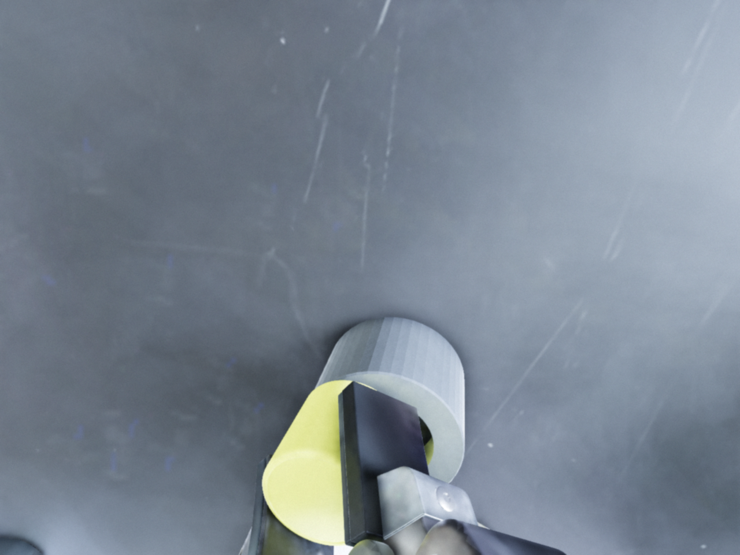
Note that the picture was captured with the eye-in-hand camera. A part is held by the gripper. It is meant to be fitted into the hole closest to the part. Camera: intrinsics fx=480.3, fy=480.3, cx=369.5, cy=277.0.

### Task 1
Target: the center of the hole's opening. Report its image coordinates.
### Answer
[380, 442]
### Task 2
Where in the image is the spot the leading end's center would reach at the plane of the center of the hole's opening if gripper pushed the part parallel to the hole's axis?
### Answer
[352, 420]
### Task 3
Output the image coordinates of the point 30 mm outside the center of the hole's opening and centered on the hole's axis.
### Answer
[361, 528]
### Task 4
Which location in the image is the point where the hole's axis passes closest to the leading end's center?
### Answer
[379, 445]
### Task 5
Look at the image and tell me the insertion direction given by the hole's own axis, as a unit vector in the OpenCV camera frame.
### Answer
[0.17, -0.38, 0.91]
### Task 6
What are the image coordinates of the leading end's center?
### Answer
[351, 423]
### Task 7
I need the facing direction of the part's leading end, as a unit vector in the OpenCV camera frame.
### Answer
[0.25, -0.37, 0.89]
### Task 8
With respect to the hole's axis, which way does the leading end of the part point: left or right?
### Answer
right
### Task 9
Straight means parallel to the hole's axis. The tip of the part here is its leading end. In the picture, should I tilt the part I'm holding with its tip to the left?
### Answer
Yes
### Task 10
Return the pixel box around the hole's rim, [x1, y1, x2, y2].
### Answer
[329, 398, 433, 483]
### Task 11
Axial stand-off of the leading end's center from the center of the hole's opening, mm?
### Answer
1.4 mm
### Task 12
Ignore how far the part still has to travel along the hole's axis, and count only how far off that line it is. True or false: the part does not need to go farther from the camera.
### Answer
False
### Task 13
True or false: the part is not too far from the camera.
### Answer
True
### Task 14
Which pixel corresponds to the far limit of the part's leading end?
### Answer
[342, 460]
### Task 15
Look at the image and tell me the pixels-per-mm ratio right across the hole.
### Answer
3.4
